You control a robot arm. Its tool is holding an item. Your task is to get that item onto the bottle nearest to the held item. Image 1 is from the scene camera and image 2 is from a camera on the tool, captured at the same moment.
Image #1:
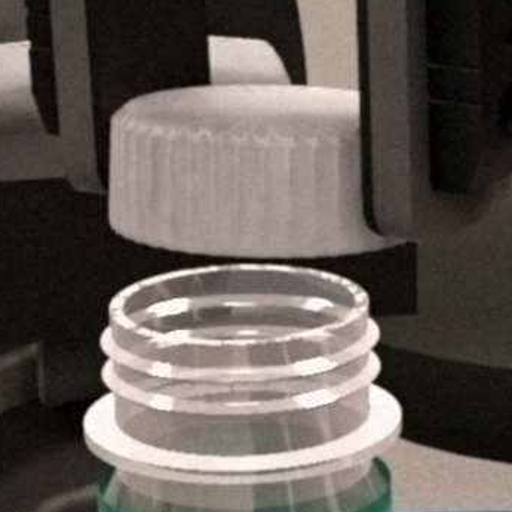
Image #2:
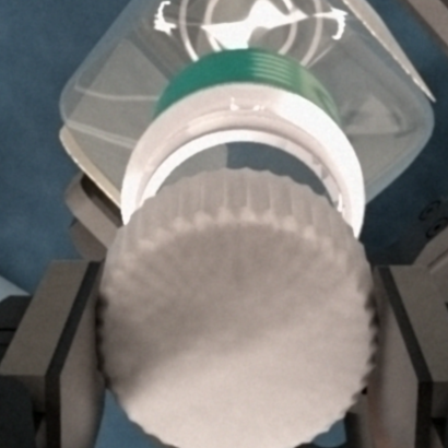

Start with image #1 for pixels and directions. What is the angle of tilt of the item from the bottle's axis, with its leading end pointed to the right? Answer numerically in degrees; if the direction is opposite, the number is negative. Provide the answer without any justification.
-3
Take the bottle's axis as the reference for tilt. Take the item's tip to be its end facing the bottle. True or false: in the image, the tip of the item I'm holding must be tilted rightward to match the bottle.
True
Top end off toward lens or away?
away
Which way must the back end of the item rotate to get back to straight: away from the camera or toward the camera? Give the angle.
Toward the camera, 6°
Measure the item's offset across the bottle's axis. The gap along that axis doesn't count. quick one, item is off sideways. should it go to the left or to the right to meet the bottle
to the left
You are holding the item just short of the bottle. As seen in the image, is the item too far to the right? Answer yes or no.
Yes
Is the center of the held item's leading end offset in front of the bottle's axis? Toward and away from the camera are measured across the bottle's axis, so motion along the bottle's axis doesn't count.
no
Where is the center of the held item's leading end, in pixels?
(266, 226)
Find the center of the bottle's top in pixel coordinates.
(238, 303)
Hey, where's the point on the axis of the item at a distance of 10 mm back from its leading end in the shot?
(267, 142)
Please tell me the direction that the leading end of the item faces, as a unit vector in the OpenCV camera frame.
[-0.02, 0.96, 0.26]
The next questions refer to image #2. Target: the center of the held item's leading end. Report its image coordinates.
(236, 290)
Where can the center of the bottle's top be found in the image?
(242, 233)
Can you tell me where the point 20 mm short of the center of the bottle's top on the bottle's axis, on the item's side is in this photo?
(239, 286)
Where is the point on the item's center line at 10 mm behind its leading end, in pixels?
(236, 327)
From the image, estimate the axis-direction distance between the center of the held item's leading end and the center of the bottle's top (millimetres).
8.0 mm
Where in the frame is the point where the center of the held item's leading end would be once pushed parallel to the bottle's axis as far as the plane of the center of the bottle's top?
(237, 268)
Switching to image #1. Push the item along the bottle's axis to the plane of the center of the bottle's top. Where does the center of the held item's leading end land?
(268, 291)
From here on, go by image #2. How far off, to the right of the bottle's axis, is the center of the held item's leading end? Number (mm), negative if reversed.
-0.4
